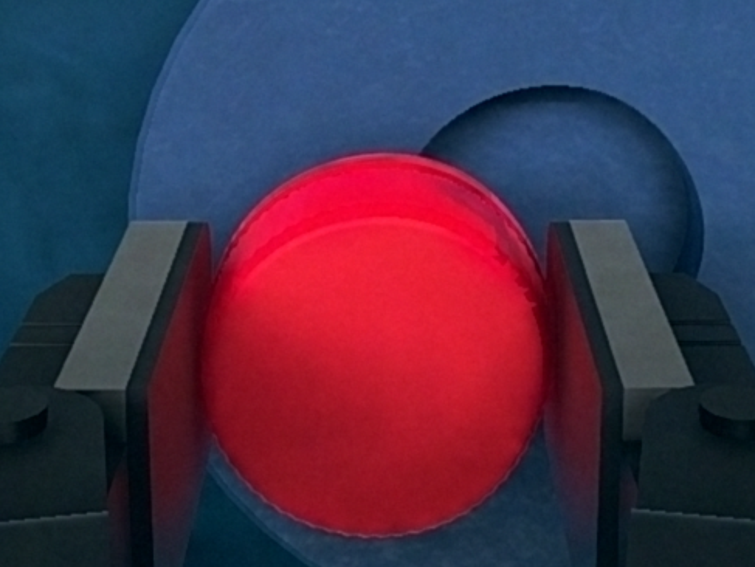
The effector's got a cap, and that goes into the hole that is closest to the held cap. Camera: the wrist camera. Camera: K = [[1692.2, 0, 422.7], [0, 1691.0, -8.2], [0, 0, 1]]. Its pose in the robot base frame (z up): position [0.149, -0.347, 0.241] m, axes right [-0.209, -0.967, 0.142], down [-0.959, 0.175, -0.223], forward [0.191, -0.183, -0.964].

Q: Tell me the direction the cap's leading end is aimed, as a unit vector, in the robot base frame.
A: [0.35, -0.20, -0.92]

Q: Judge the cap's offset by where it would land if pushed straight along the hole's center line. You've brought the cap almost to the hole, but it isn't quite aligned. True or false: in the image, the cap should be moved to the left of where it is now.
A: False

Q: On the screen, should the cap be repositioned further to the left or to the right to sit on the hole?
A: It should be repositioned further to the right.

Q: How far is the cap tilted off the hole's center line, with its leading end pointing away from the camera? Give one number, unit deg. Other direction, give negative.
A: -3

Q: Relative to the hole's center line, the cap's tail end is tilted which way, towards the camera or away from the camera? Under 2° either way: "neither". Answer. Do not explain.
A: away

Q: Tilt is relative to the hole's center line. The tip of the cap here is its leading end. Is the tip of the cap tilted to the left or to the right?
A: The tip is tilted to the right.

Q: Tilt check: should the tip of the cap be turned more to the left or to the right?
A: left

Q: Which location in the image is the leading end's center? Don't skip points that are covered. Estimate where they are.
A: (380, 313)

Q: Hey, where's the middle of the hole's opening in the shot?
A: (548, 237)

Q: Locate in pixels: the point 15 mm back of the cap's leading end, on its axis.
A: (378, 374)

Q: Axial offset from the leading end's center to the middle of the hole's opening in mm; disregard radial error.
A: 18.1 mm

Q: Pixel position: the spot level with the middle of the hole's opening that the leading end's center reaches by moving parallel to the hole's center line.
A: (379, 263)

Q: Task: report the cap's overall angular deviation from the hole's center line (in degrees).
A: 3°
